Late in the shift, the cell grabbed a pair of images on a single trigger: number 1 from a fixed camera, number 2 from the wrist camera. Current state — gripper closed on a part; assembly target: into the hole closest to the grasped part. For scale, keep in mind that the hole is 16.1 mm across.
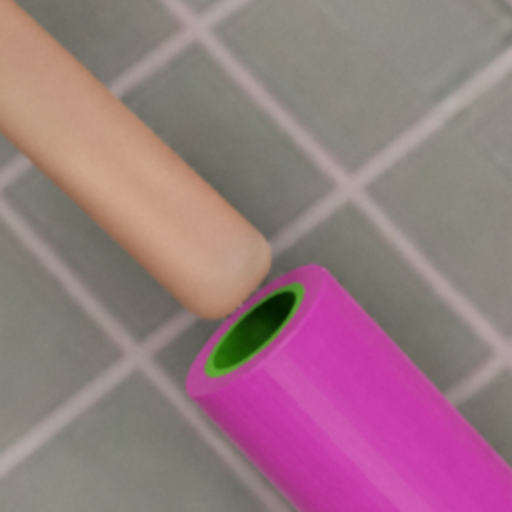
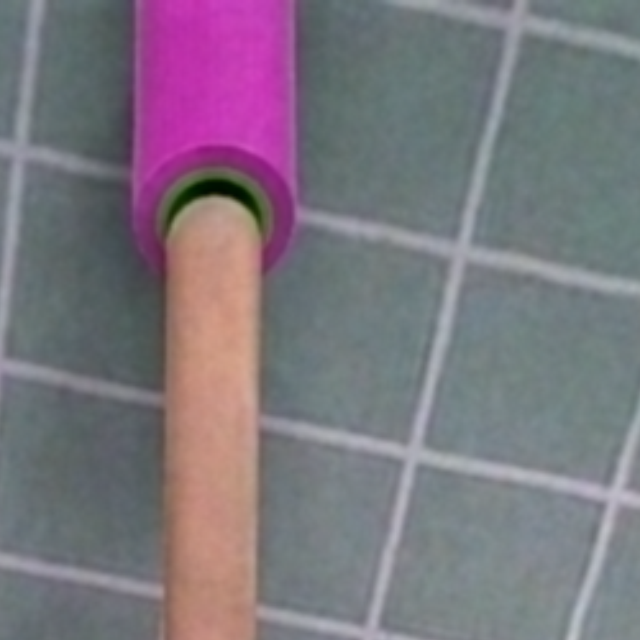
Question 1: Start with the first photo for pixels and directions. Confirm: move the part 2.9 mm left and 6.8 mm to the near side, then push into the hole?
Not yet. That move goes the wrong way. Tilt the part's tail end 3 degrees right and 9 degrees to the near side, pivoting on its leading end. Shift the part 2.9 mm left and 6.8 mm to the far side. Then slide it straight in.
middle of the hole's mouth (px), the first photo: [254, 330]
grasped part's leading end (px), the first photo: [246, 292]
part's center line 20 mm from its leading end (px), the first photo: [146, 199]
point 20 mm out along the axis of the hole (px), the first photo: [165, 235]
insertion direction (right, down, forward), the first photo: [0.67, 0.69, 0.27]
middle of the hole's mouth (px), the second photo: [214, 224]
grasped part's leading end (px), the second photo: [214, 220]
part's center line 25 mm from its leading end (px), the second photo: [212, 376]
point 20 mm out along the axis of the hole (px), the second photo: [214, 328]
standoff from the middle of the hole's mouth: 7.1 mm
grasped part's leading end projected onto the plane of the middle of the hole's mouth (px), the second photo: [214, 182]
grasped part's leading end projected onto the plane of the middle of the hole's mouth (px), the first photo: [278, 326]
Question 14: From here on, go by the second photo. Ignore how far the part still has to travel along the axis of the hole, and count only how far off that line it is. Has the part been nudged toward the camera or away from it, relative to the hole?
Toward it
